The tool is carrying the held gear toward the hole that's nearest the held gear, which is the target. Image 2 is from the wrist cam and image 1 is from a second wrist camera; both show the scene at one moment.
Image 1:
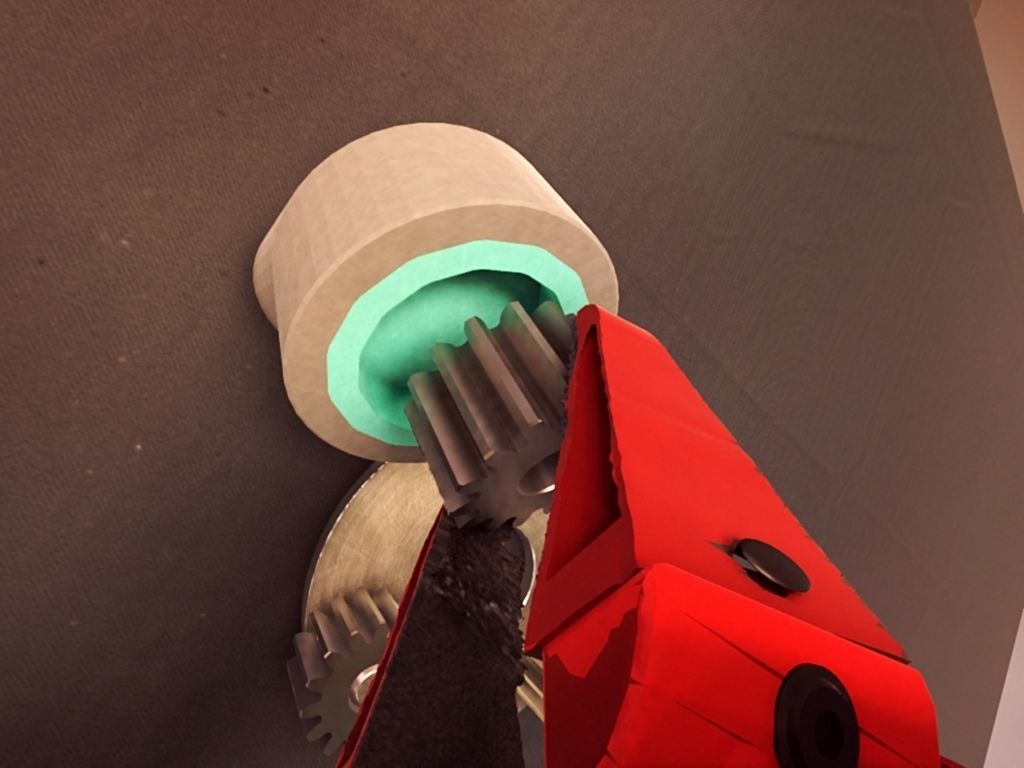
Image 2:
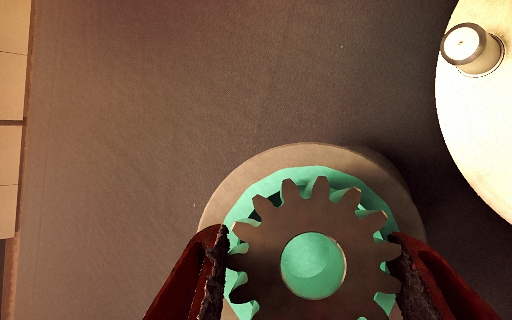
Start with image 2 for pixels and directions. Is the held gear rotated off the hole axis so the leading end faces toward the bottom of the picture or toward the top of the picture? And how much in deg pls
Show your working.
Leading end at (304, 251)
20 mm back along its center line: (310, 261)
If it were straight, that would be at (310, 270)
The difference has a component of 8.3 px toward the top of the picture
At about 4.04 px/mm, that's 8.3 / 4.04 = 2.1 mm
Its tail end leans asin(2.1 / 20) = 6° that way, so its leading end points toward the bottom of the picture
Answer: Down, 6°

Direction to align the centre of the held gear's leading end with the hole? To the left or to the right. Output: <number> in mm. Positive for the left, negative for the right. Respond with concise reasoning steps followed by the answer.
Leading end at (304, 251), hole at (309, 259)
Gap along the axis ≈ 6.5 mm
Pushed straight in, it lands at (302, 247)
Its miss has a component of 7.2 px to the left
Scale that way ≈ 3.13 px/mm
Offset = 7.2 / 3.13 = 2.3 mm
Answer: -2.3

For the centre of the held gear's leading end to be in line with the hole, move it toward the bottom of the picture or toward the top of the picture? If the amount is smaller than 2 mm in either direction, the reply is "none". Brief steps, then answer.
Leading end at (304, 251), hole at (309, 259)
Gap along the axis ≈ 6.5 mm
Pushed straight in, it lands at (302, 247)
Its miss has a component of 11.9 px toward the top of the picture
Scale that way ≈ 3.13 px/mm
Offset = 11.9 / 3.13 = 3.8 mm
Answer: Down
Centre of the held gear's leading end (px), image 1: (497, 376)
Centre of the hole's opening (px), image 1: (469, 361)
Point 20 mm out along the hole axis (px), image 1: (500, 430)
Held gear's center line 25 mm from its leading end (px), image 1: (553, 470)
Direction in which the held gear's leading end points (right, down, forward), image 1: [-0.44, -0.72, 0.54]
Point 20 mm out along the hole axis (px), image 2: (316, 277)
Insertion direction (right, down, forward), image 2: [0.06, 0.02, 1.00]
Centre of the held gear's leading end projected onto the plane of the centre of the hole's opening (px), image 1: (487, 356)
